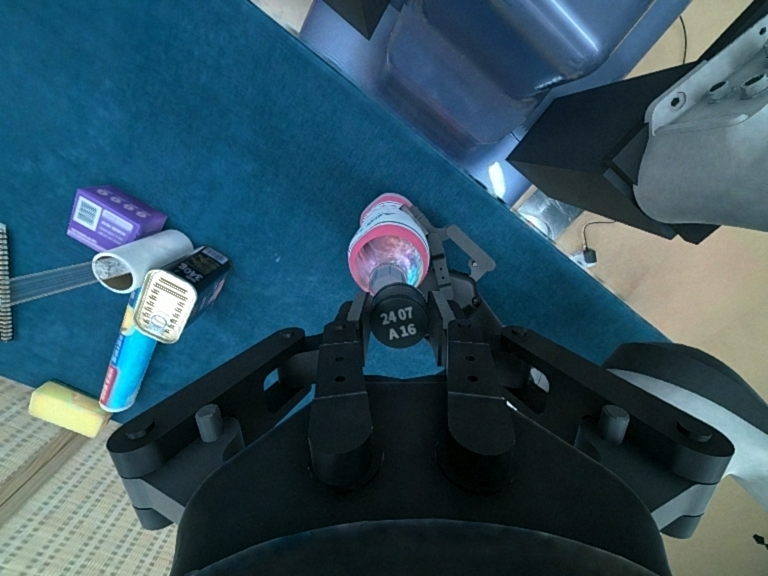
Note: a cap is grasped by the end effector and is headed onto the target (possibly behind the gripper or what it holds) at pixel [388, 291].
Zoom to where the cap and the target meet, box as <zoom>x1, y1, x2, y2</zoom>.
<zoom>330, 220, 450, 340</zoom>
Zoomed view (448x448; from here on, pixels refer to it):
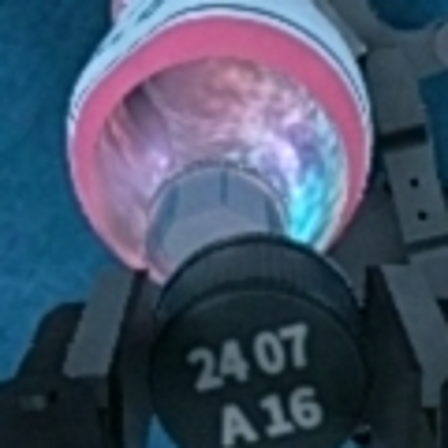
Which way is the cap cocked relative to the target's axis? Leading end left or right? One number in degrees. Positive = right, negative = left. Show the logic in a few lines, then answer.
Leading end at (256, 330)
10 mm back along its center line: (258, 359)
If it were straight, that would be at (258, 366)
The difference has a component of 0.6 px left
At about 7.16 px/mm, that's 0.6 / 7.16 = 0.1 mm
Its tail end leans asin(0.1 / 10) = 1° that way, so its leading end points right
So: +1
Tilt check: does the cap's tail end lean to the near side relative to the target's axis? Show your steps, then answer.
Leading end at (256, 330)
10 mm back along its center line: (258, 359)
If it were straight, that would be at (258, 366)
The difference has a component of 7.0 px to the near side
At about 6.08 px/mm, that's 7.0 / 6.08 = 1.2 mm
Its tail end leans asin(1.2 / 10) = 7° that way, so its leading end points to the far side
So: yes
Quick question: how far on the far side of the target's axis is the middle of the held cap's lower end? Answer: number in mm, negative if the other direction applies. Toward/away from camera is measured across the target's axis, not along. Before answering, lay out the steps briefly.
Leading end at (256, 330), target at (217, 267)
Gap along the axis ≈ 30.0 mm
Pushed straight on, it lands at (252, 241)
Its miss has a component of 24.6 px to the near side
Scale that way ≈ 5.14 px/mm
Offset = 24.6 / 5.14 = 4.8 mm
So: -4.8
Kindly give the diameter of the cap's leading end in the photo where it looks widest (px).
210 px
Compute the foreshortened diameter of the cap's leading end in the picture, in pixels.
191 px
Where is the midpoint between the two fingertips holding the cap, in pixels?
(258, 348)
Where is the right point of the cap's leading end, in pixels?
(362, 328)
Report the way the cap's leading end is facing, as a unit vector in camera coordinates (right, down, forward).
[0.03, -0.34, 0.94]
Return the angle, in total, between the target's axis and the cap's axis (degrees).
7°
